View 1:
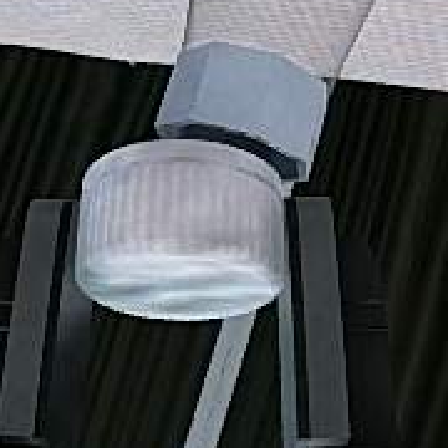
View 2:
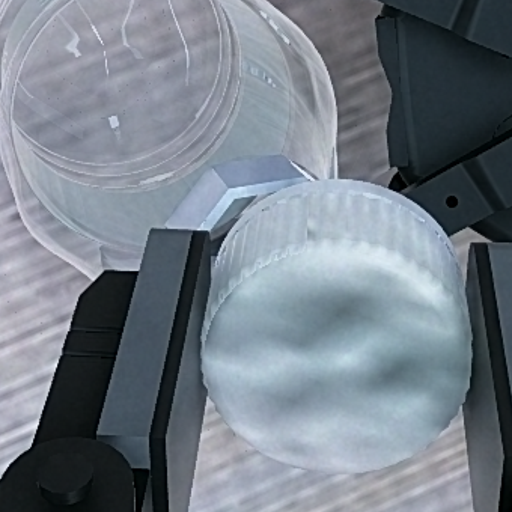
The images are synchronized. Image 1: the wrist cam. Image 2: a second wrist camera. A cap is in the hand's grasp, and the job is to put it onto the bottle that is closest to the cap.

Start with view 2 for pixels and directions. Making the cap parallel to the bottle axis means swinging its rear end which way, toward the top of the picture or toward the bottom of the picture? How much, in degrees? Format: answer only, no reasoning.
up, 13 degrees

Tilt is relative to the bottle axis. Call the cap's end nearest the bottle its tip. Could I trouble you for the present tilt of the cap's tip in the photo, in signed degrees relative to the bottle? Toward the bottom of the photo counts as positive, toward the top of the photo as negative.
-13°

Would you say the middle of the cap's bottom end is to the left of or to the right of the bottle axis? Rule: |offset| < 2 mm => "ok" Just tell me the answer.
right

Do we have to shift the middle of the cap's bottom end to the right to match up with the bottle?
no

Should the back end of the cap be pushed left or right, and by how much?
Right, 16°
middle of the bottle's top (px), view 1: [231, 154]
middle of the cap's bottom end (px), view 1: [182, 189]
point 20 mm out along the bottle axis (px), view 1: [195, 274]
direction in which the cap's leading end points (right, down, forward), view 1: [0.02, -0.92, 0.39]
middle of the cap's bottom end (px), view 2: [337, 290]
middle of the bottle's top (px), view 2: [277, 273]
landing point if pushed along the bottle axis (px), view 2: [320, 271]
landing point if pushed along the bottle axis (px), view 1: [196, 144]

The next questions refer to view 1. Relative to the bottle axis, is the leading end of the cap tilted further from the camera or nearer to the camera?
further

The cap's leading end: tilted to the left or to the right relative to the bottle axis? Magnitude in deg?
left, 14 degrees
